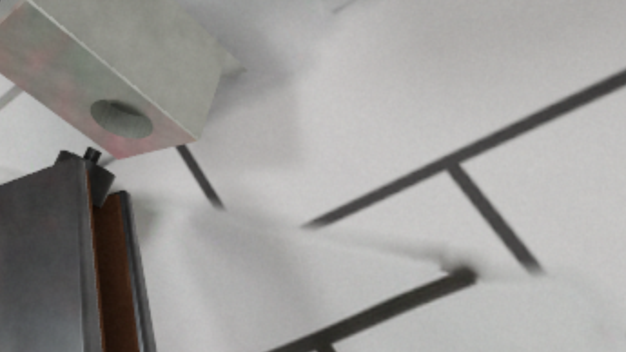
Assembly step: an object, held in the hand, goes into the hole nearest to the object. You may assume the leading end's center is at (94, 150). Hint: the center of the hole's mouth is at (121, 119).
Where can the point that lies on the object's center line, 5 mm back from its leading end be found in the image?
(86, 167)

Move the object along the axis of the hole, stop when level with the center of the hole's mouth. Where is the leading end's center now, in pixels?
(108, 119)

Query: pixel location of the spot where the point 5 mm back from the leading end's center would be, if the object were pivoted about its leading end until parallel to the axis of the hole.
(87, 166)

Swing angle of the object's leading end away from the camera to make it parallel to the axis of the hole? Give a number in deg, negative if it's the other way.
17

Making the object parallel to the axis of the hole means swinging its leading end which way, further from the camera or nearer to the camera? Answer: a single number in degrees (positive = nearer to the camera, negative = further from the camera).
-17

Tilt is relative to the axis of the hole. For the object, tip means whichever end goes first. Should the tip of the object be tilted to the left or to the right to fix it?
The tip should be tilted to the left.

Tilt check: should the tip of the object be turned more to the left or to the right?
left
